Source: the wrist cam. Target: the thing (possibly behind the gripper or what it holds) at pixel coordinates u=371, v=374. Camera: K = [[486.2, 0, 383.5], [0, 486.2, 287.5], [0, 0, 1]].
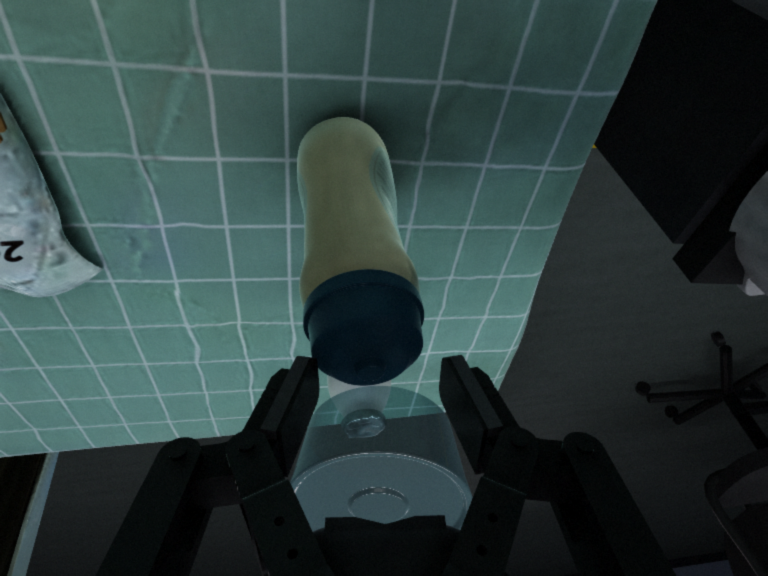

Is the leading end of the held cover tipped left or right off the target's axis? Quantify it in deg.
Right, 7 deg

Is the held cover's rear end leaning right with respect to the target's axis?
No

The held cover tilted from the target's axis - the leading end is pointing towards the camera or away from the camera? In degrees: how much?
Away, 14 deg
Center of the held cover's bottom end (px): [379, 436]
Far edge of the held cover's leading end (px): [383, 480]
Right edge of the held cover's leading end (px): [452, 433]
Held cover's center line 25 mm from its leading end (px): [378, 507]
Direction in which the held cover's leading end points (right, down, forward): [0.00, -0.56, 0.83]
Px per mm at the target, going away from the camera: 1.5
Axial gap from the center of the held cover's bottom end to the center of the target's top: 24.8 mm
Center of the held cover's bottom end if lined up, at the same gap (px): [379, 437]
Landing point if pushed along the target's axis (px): [371, 373]
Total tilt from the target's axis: 15 deg
